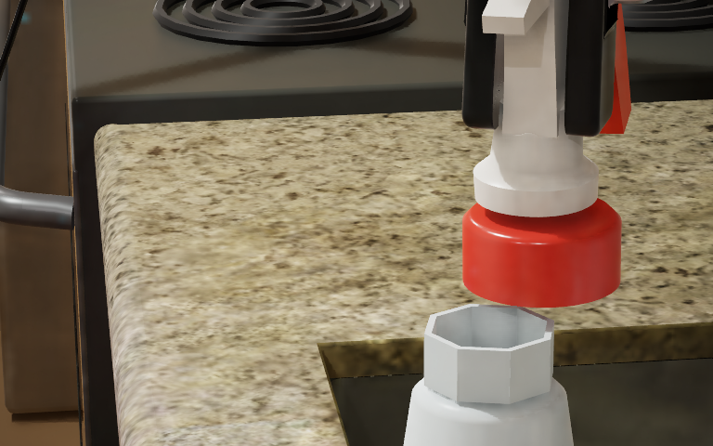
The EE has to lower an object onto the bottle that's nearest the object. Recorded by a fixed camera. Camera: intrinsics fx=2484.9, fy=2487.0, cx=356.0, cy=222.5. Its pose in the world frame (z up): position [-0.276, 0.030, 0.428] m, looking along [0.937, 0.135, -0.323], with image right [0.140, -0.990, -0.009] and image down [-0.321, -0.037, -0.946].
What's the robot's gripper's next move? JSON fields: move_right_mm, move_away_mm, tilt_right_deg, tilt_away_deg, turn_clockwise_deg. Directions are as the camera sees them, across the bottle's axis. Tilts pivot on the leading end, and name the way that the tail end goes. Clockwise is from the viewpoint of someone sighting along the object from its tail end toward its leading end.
{"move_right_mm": -10.5, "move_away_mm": -15.2, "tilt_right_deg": 1, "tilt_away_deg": 1, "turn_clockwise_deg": 0}
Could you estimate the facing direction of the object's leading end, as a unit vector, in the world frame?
[0.01, -0.01, -1.00]
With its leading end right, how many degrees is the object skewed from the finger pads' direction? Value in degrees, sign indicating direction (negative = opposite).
+1
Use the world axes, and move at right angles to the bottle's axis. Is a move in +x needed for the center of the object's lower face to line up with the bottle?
No
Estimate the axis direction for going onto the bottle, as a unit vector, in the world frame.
[0.00, 0.00, -1.00]
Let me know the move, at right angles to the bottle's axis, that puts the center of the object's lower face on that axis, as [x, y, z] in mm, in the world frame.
[-16.0, 9.4, 0.0]
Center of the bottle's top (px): (489, 327)
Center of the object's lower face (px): (541, 278)
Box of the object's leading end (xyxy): [463, 251, 620, 307]
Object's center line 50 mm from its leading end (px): (543, 47)
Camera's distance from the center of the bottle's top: 50.9 cm
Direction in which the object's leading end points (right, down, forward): [0.02, 0.94, 0.34]
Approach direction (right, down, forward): [0.01, 0.95, 0.32]
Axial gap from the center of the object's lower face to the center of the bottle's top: 5 mm
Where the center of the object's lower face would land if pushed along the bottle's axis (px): (541, 301)
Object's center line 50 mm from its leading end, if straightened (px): (545, 47)
